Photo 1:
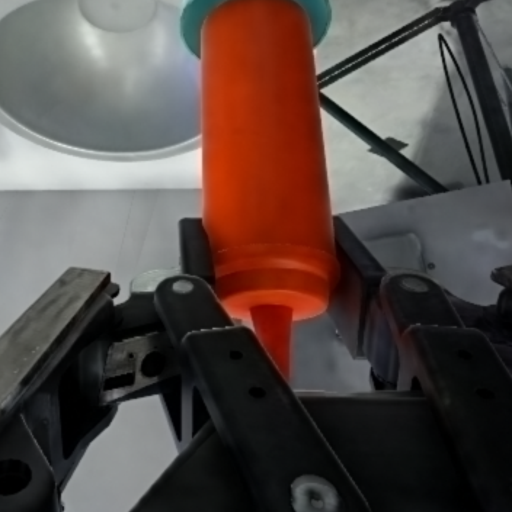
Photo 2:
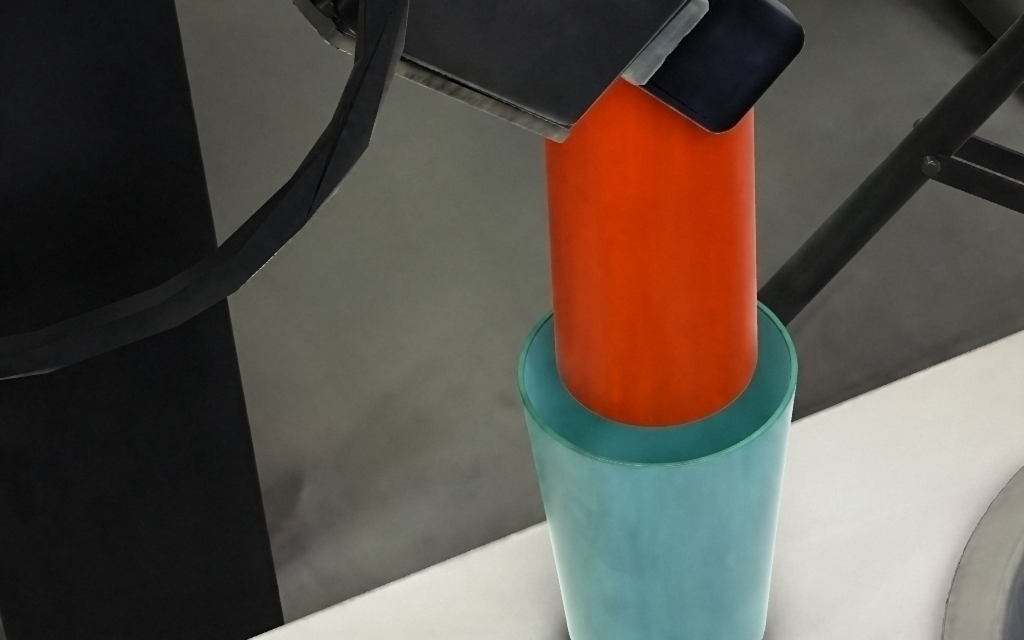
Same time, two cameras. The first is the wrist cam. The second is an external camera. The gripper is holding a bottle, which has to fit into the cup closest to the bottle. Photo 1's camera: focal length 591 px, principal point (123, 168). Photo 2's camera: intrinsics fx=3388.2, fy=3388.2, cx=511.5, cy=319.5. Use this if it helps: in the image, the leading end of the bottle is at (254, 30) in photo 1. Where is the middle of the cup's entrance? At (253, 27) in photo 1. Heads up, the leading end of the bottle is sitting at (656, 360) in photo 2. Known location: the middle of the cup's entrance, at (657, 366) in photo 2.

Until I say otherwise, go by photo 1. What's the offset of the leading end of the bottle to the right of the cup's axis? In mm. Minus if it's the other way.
0
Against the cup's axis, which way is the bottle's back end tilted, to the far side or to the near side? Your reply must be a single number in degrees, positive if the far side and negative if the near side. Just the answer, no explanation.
0
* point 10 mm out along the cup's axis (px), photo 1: (254, 50)
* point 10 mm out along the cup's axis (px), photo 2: (655, 325)
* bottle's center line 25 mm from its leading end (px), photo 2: (653, 253)
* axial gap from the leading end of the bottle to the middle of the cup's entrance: 1 mm
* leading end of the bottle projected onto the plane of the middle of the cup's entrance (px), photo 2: (656, 365)
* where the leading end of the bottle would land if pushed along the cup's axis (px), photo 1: (254, 27)
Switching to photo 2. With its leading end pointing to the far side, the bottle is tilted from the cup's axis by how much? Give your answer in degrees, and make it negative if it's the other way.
-1
